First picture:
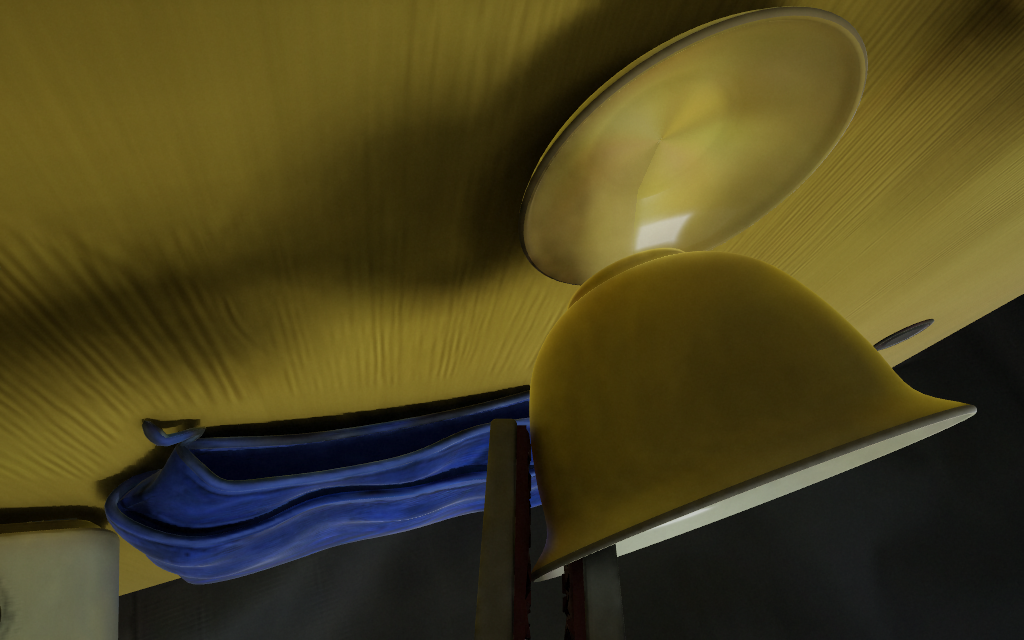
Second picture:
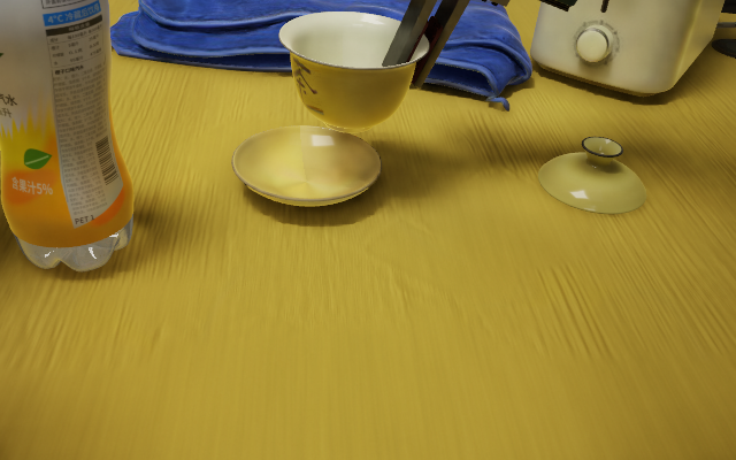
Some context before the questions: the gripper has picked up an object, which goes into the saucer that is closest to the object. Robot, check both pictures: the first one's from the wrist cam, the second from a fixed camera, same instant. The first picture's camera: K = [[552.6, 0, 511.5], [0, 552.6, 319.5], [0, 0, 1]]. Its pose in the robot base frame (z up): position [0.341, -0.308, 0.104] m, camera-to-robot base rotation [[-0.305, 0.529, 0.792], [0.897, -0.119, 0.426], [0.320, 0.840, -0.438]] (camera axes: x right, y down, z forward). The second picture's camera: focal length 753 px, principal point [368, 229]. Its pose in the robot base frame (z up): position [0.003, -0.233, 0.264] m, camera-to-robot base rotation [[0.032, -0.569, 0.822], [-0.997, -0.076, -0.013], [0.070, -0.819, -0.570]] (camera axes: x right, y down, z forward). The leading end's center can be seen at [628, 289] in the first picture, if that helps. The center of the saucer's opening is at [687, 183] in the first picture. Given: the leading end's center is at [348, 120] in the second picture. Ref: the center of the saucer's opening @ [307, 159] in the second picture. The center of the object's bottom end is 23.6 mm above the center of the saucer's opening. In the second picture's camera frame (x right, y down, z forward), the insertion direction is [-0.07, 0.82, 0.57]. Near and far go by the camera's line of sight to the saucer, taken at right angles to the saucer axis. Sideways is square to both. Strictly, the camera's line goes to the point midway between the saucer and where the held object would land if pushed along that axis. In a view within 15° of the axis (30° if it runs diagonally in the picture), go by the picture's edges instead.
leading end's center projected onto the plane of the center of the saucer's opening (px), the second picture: [346, 153]
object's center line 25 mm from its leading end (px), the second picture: [351, 84]
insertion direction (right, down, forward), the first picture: [-0.32, -0.84, 0.44]
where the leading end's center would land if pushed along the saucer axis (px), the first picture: [592, 218]
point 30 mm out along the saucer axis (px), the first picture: [742, 272]
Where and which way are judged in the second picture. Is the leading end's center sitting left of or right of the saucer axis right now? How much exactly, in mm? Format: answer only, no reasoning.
25.3 mm right
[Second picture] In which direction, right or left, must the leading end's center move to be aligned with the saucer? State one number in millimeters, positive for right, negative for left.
-25.3
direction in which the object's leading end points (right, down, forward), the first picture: [-0.31, -0.84, 0.45]
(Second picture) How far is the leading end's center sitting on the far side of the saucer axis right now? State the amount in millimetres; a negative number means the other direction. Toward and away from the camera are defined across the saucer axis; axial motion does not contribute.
11.1
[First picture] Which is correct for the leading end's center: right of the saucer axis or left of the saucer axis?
left
